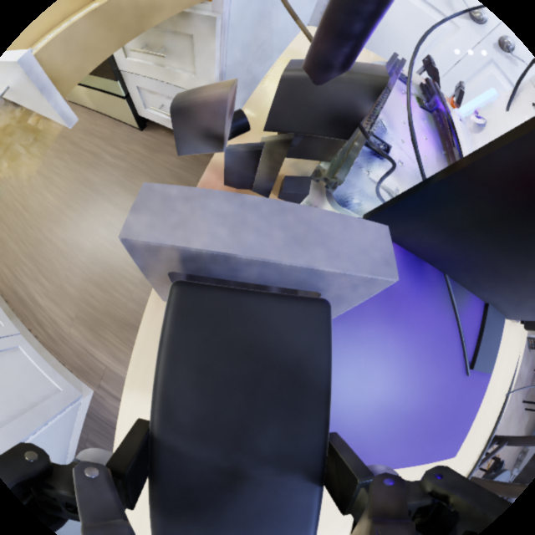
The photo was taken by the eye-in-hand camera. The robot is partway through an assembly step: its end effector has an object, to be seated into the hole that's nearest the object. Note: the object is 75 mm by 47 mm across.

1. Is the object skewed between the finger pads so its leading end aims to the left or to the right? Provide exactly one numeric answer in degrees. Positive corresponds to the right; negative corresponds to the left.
-1

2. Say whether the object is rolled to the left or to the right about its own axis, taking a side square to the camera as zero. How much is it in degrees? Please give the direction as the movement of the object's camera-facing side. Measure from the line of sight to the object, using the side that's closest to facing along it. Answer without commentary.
4° right

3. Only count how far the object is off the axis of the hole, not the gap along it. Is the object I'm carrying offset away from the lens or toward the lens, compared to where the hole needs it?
It's offset toward the lens.

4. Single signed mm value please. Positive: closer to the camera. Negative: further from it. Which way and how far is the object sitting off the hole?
5.8

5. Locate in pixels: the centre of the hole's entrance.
(242, 298)

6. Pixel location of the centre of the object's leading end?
(249, 302)

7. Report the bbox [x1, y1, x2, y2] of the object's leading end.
[173, 276, 330, 318]

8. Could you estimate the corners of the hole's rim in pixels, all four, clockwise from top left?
(165, 270), (324, 292), (295, 316), (181, 300)

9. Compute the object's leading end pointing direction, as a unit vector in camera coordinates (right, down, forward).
[0.06, -0.89, 0.44]

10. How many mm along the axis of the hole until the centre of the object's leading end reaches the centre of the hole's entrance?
3.6 mm

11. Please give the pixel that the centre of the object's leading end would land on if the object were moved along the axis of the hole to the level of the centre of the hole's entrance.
(249, 295)
